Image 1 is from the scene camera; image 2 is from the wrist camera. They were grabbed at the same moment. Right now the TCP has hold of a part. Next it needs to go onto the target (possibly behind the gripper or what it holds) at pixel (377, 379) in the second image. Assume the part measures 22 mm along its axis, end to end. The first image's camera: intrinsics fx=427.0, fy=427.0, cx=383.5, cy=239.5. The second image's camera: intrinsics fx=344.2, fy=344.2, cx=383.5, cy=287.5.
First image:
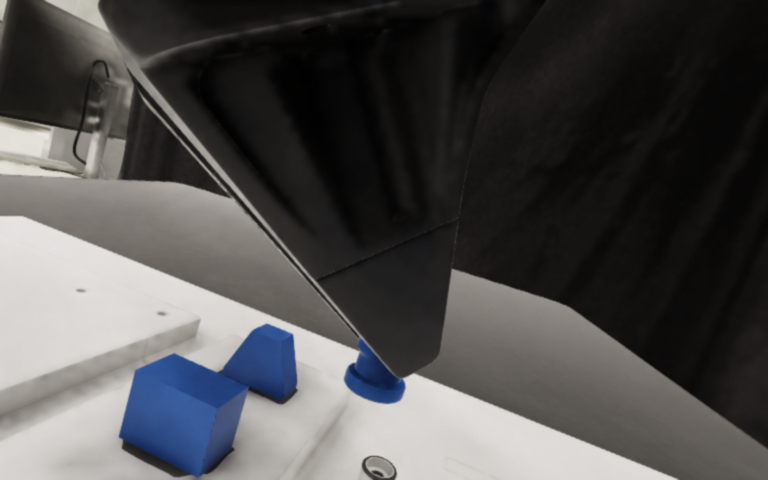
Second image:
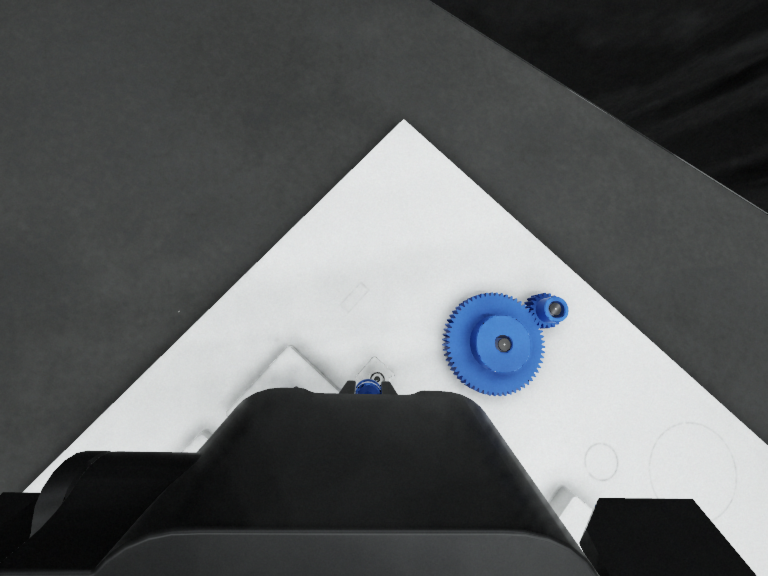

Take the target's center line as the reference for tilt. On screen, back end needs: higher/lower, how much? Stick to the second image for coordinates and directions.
Lower, 2°
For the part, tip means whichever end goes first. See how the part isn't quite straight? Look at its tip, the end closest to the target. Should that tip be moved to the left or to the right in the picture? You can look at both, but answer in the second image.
Left
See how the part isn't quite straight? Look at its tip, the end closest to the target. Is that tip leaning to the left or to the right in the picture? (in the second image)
Right
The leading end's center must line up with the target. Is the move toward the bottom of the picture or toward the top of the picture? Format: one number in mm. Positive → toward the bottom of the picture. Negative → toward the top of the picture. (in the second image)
-5
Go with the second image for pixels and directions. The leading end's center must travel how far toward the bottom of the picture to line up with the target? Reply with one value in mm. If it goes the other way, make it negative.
-5
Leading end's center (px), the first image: (372, 388)
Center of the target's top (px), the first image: (380, 467)
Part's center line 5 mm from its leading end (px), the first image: (379, 368)
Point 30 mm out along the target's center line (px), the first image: (420, 347)
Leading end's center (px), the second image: (368, 392)
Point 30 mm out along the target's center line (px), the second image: (382, 387)
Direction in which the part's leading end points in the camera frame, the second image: [-0.04, 0.17, 0.99]
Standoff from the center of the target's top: 16 mm
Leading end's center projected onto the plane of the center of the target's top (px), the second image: (366, 388)
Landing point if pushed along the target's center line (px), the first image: (352, 450)
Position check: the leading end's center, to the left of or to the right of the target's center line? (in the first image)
Left
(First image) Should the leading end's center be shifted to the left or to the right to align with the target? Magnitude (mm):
Right, 7 mm
